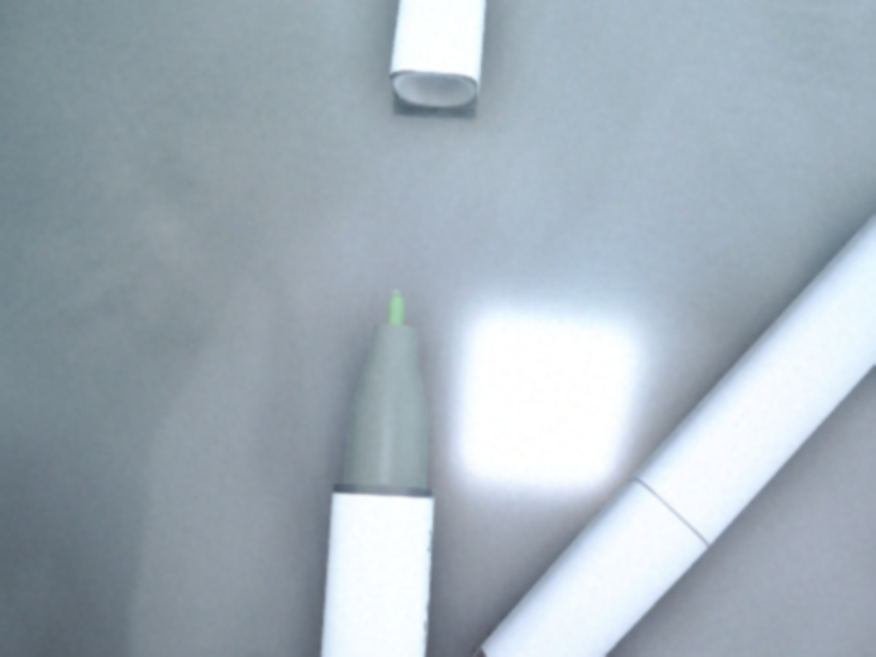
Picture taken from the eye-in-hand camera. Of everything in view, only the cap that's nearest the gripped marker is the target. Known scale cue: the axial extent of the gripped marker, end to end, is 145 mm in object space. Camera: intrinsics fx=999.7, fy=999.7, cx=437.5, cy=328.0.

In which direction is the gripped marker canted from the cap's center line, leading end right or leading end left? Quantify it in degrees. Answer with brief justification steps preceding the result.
Leading end at (397, 288)
30 mm back along its center line: (384, 489)
If it were straight, that would be at (376, 488)
The difference has a component of 8.8 px right
At about 6.85 px/mm, that's 8.8 / 6.85 = 1.3 mm
Its back end leans asin(1.3 / 30) = 2° that way, so its leading end points left
So: Left, 2 deg
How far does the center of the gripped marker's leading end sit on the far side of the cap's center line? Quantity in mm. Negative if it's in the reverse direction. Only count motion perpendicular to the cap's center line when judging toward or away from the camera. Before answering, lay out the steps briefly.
Leading end at (397, 288), cap at (434, 91)
Gap along the axis ≈ 34.7 mm
Pushed straight in, it lands at (419, 73)
Its miss has a component of 16.1 px towards the camera
Scale that way ≈ 2.57 px/mm
Offset = 16.1 / 2.57 = 6.3 mm
So: -6.3
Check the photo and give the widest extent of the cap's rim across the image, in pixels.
76 px
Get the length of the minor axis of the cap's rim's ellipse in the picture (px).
31 px
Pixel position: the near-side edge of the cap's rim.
(436, 75)
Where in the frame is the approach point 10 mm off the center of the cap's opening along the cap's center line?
(428, 149)
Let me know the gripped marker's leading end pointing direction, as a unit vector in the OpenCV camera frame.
[0.05, -0.98, 0.17]
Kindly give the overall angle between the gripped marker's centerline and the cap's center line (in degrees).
2 deg
